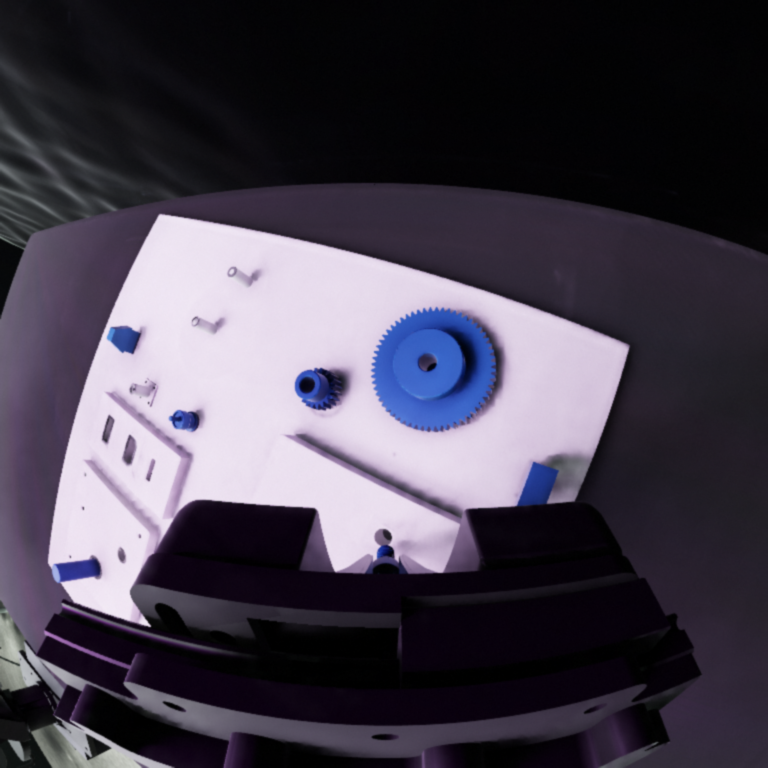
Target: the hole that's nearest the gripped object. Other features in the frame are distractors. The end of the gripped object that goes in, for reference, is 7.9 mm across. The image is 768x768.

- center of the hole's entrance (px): (383, 537)
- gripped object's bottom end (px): (385, 552)
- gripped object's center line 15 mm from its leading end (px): (385, 564)
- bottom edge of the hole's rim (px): (383, 546)
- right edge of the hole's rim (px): (391, 537)
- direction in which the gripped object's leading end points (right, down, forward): [0.00, 0.06, 1.00]
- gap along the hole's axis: 8.8 mm
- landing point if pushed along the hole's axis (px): (391, 548)
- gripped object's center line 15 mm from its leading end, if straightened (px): (375, 560)
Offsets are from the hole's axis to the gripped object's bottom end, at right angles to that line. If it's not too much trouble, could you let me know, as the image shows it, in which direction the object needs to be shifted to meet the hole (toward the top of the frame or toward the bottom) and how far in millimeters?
Toward the top of the frame, 5.3 mm
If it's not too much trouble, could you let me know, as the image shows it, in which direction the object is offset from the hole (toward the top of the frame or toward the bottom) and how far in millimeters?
Toward the bottom of the frame, 5.3 mm
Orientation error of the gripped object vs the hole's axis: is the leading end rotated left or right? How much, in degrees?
17° left
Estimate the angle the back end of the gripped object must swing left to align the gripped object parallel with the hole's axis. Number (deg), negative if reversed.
+17
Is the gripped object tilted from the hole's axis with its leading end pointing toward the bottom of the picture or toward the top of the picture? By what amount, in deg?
7° up
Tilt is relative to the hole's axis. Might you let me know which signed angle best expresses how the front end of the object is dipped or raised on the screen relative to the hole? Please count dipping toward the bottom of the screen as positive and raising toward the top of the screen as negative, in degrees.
-7°
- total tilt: 18°
